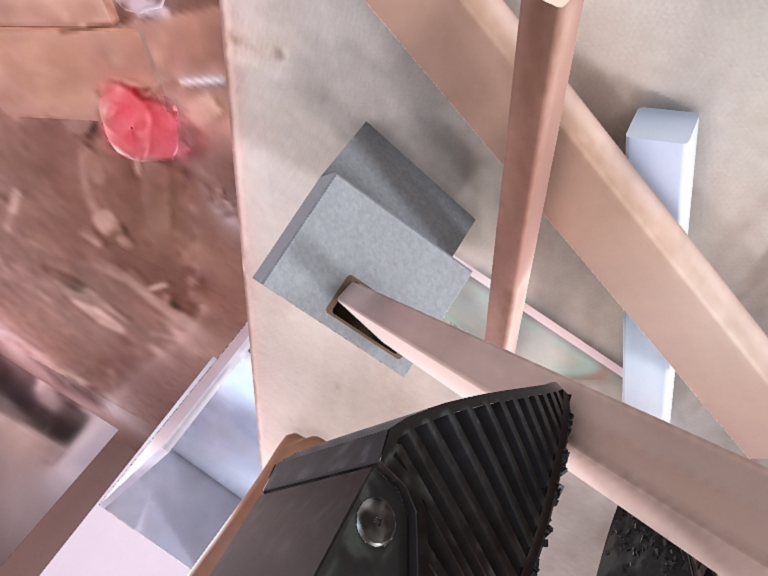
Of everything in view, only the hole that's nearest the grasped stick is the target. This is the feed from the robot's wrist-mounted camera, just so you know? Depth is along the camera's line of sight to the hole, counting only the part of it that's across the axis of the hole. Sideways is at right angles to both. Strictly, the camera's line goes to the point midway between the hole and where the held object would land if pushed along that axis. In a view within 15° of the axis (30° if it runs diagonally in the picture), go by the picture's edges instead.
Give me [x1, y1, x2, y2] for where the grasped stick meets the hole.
[290, 200, 470, 380]
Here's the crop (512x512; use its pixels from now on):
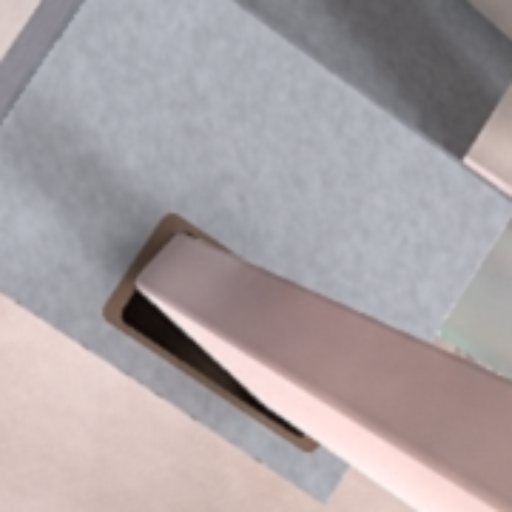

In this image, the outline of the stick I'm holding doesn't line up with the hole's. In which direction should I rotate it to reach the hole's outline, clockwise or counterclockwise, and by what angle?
Counterclockwise, 9°.

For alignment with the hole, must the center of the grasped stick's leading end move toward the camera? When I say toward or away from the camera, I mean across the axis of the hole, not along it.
No

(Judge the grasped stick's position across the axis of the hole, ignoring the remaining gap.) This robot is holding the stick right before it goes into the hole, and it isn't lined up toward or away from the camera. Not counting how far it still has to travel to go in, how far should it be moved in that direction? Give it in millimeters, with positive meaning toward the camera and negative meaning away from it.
-3 mm

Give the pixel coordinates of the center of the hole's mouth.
[241, 334]

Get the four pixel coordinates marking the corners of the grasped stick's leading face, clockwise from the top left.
[180, 228], [317, 357], [270, 410], [131, 282]

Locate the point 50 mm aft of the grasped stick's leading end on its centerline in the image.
[323, 377]

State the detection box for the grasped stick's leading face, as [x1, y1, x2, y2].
[131, 228, 317, 410]

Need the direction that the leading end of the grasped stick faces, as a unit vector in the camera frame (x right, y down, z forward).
[-0.25, -0.10, 0.96]

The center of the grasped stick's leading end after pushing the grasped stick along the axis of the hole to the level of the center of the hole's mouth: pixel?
[223, 319]
